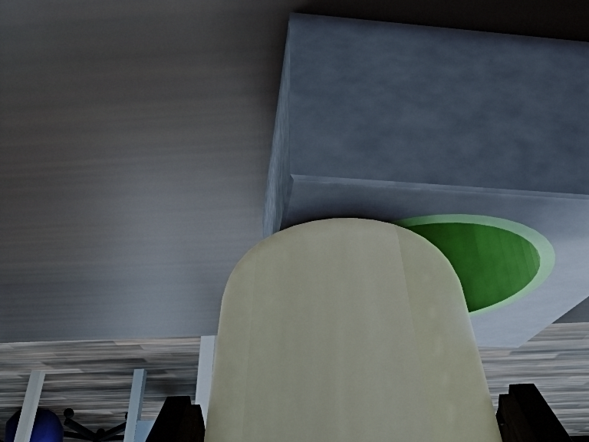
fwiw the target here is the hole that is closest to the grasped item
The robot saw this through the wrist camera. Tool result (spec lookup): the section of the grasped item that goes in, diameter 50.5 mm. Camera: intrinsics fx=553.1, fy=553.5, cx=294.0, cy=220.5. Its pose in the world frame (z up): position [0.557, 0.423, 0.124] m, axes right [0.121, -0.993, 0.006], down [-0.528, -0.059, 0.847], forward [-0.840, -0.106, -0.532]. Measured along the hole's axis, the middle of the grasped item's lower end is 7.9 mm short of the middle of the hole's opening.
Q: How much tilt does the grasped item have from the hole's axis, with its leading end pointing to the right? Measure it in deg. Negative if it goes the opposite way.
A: -2
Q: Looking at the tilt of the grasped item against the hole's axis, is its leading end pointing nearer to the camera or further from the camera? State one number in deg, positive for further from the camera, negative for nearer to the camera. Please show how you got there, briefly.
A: If it were straight, the grasped item would be seen about 66° from end-on
It's seen about 52° from end-on
Its rear end leans 66 - 52 = 14° nearer to the camera, so its leading end points further from the camera
Answer: 14
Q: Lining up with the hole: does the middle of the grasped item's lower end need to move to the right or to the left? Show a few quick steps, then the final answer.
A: Leading end at (340, 296), hole at (425, 279)
Gap along the axis ≈ 7.9 mm
Pushed straight in, it lands at (338, 263)
Its miss has a component of 84.7 px to the left
Scale that way ≈ 4.35 px/mm
Offset = 84.7 / 4.35 = 19.5 mm
Answer: right
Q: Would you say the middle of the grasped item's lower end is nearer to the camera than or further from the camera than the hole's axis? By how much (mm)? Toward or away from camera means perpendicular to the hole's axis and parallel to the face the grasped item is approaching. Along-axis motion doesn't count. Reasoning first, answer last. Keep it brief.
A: Leading end at (340, 296), hole at (425, 279)
Gap along the axis ≈ 7.9 mm
Pushed straight in, it lands at (338, 263)
Its miss has a component of 23.2 px nearer to the camera
Scale that way ≈ 1.93 px/mm
Offset = 23.2 / 1.93 = 12.0 mm
Answer: 12.0 mm nearer
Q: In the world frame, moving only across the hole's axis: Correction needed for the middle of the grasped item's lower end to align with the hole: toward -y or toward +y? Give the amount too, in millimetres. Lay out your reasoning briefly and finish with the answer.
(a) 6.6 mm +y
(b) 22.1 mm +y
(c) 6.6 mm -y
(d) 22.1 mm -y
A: Move to the right ≈ 19.5 mm, along [0.30, -0.95, 0.00]
Move further from the camera ≈ 12.0 mm, along [-0.95, -0.30, 0.00]
y: 19.5 × -0.95 + 12.0 × -0.3 = -22.1 mm
Answer: d
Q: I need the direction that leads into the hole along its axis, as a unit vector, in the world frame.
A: [0.00, 0.00, -1.00]
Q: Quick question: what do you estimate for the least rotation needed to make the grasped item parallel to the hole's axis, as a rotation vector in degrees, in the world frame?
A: [3, -13, 0]
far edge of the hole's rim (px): (423, 320)
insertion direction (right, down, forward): [-0.01, -0.85, 0.53]
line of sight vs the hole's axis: 65°
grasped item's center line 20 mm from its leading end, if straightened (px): (345, 388)
